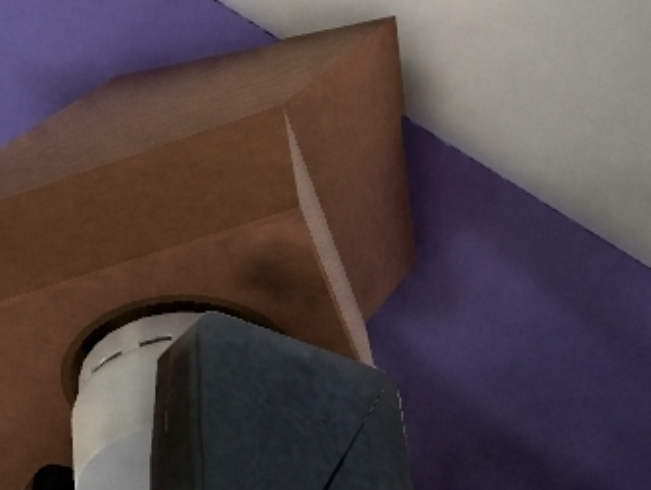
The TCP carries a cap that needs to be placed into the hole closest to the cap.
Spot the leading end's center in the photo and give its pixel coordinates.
(179, 379)
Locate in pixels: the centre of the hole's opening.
(181, 380)
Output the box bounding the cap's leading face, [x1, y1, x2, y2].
[79, 311, 277, 437]
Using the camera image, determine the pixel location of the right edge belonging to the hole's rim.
(290, 377)
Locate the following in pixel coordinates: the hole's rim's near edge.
(179, 301)
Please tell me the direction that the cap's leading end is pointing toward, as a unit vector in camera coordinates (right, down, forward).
[-0.09, -0.74, 0.66]
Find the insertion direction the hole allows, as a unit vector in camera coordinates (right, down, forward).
[-0.05, -0.72, 0.69]
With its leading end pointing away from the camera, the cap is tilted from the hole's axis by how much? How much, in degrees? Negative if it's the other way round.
-2
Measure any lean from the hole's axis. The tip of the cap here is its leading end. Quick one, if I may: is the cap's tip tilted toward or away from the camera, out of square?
Toward
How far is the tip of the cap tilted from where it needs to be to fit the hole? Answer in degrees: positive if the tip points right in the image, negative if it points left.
-2°
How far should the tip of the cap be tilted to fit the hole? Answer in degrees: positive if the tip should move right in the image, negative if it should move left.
+2°
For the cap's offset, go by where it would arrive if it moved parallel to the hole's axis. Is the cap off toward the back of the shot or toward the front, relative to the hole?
Toward the front
